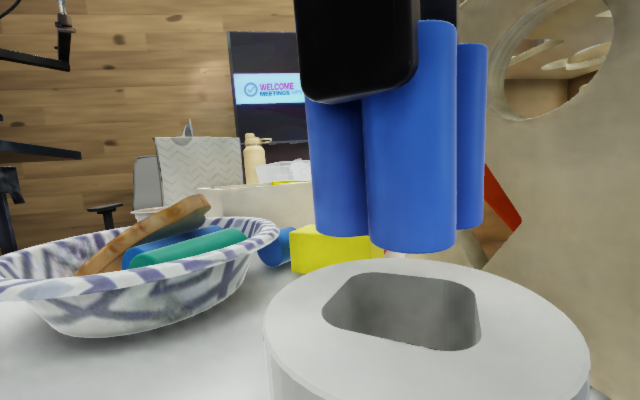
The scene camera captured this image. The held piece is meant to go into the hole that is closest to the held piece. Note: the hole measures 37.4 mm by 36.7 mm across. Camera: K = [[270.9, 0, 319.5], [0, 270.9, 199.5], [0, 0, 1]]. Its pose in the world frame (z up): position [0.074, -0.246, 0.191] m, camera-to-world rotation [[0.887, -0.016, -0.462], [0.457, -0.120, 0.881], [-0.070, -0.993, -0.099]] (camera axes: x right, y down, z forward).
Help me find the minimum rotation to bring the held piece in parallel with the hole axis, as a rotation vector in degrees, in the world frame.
[-4, -1, 0]
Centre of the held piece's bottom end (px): (396, 223)

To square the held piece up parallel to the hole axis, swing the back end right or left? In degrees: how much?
0°

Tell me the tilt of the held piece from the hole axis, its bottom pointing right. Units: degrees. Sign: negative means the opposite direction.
0

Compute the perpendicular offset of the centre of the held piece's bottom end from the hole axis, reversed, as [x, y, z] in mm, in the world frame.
[0.2, -0.5, 0.0]

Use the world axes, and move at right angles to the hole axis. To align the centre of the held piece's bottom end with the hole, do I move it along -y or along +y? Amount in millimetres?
-y, 0.5 mm

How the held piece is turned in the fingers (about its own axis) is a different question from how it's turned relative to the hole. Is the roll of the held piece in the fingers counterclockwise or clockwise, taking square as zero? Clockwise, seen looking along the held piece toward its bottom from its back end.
Clockwise
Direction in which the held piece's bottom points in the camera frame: [0.08, 0.98, 0.18]
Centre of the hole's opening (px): (399, 300)

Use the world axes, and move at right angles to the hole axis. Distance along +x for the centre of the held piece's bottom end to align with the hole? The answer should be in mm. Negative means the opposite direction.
0.2

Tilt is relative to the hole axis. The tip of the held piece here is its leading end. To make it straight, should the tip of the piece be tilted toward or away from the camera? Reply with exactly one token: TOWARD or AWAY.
TOWARD

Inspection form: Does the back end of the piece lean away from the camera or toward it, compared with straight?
The back end leans 5° toward the camera.
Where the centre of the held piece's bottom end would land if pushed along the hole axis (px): (399, 299)

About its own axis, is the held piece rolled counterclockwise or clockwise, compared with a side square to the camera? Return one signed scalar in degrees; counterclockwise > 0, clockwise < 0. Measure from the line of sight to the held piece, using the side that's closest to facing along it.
-32
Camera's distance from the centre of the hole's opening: 8.2 cm
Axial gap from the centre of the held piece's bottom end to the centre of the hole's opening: 21.1 mm

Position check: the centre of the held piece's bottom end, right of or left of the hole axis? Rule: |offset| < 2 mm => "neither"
neither
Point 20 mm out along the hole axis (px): (396, 228)

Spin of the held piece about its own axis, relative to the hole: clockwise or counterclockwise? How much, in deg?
Clockwise, 20°
